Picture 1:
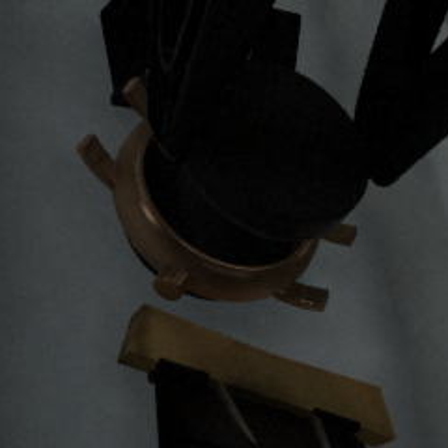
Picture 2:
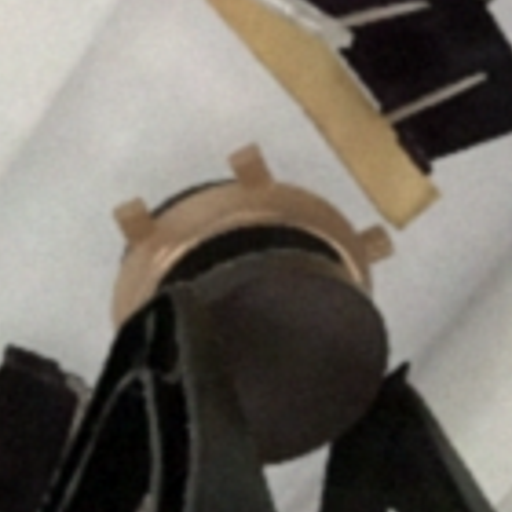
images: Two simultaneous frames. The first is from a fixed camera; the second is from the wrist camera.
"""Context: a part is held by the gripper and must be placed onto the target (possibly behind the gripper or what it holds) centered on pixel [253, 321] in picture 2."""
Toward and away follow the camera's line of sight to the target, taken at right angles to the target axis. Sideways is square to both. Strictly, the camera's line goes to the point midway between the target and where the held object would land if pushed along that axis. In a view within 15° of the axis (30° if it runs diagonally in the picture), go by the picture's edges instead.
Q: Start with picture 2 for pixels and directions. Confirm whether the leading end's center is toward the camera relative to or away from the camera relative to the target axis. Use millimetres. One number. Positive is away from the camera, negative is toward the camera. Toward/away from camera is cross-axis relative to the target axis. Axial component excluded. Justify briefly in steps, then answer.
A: Picture 2: leading end at (263, 348), target at (253, 321)
Picture 1: leading end at (265, 160), target at (230, 185)
Let g be the gap along the axis, d the offset away from picture 2's camera, and s the offset to the right in picture 2
s ≈ -0.3 mm
In picture 2 it looks 4.3 mm out along the axis: 0.61 g + 0.79 d = 4.3
In picture 1 it looks 2.3 mm across the axis (right is positive): -1.0 d + 0.07 s = 2.3
Solving: g = 10.1 mm, d = -2.3 mm
So: -2.3

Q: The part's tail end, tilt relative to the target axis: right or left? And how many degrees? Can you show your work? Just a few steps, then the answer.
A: Leading end at (263, 348)
10 mm back along its center line: (283, 390)
If it were straight, that would be at (283, 389)
The difference has a component of 0.4 px left
At about 7.22 px/mm, that's 0.4 / 7.22 = 0.1 mm
Its tail end leans asin(0.1 / 10) = 1° that way, so its leading end points right
So: Left, 1°

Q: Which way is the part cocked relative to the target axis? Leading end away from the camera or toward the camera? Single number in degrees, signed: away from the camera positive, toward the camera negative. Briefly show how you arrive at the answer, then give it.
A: Leading end at (263, 348)
10 mm back along its center line: (283, 390)
If it were straight, that would be at (283, 389)
The difference has a component of 0.6 px away from the camera
At about 5.41 px/mm, that's 0.6 / 5.41 = 0.1 mm
Its tail end leans asin(0.1 / 10) = 1° that way, so its leading end points toward the camera
So: -1

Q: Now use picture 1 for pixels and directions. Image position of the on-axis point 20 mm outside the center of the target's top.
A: (280, 118)

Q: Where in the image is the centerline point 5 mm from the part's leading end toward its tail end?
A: (278, 143)

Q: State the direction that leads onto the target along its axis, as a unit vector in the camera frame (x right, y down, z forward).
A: [-0.42, 0.46, 0.78]

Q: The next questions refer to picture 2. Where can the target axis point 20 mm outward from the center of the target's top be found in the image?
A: (290, 399)

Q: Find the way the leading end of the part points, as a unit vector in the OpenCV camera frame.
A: [-0.30, -0.54, 0.79]

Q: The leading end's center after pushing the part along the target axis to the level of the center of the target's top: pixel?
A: (246, 311)

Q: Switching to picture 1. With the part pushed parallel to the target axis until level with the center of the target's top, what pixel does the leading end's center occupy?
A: (241, 191)

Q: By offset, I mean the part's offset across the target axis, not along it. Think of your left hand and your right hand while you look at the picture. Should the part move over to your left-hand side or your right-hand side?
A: It should move over to the left-hand side.

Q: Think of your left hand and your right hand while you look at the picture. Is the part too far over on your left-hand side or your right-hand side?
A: It's too far over on the right-hand side.
